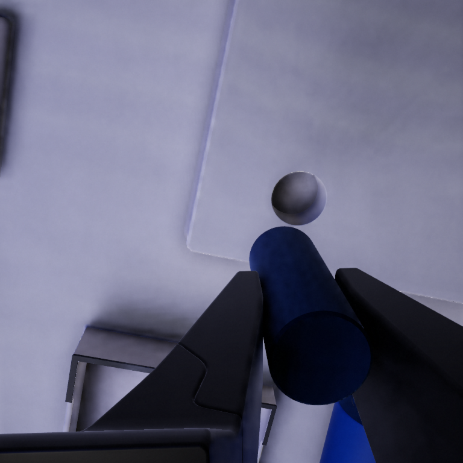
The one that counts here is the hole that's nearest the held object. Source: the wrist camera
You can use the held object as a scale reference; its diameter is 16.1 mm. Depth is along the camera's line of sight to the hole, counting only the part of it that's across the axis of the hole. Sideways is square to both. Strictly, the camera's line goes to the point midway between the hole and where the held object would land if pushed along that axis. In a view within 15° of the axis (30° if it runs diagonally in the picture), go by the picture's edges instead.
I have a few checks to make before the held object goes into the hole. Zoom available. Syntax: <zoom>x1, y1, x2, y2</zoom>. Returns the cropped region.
<zoom>150, 110, 410, 370</zoom>
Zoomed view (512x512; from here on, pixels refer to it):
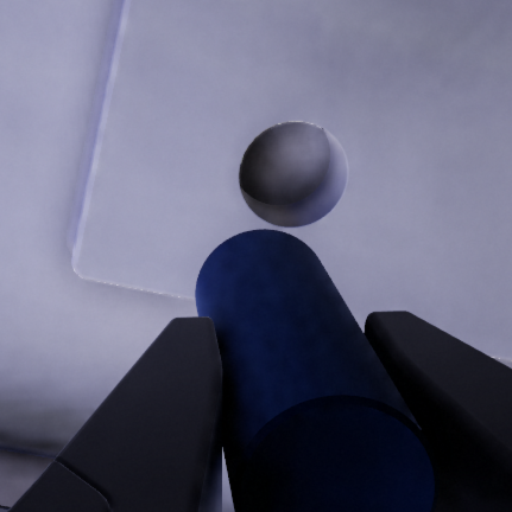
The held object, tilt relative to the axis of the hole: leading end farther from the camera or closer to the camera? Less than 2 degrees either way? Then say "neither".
neither
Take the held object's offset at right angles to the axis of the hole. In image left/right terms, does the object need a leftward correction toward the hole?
No
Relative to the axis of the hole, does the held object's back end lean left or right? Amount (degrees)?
0 degrees
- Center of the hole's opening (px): (293, 175)
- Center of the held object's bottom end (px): (261, 291)
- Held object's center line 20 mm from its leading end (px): (284, 353)
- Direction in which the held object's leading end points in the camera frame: [-0.03, -0.27, 0.96]
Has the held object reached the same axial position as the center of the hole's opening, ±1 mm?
No
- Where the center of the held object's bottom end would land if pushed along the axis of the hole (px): (228, 209)
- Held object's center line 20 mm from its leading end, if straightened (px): (285, 355)
